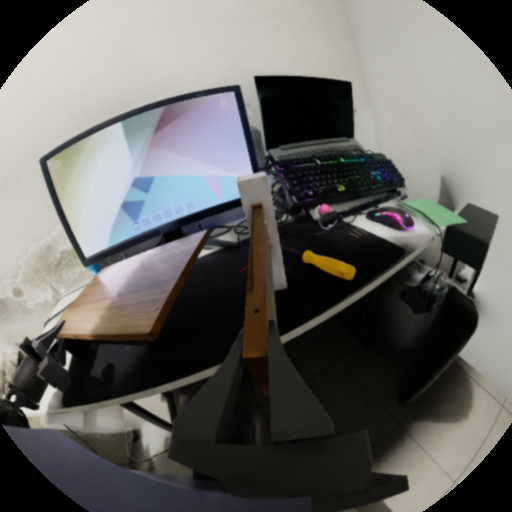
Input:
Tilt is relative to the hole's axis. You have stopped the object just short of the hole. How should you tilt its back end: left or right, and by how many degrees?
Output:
Right, 5°
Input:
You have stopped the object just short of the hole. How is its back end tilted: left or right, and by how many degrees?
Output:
Left, 5°
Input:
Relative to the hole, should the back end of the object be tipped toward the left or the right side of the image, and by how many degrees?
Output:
Toward the right side, 5 degrees
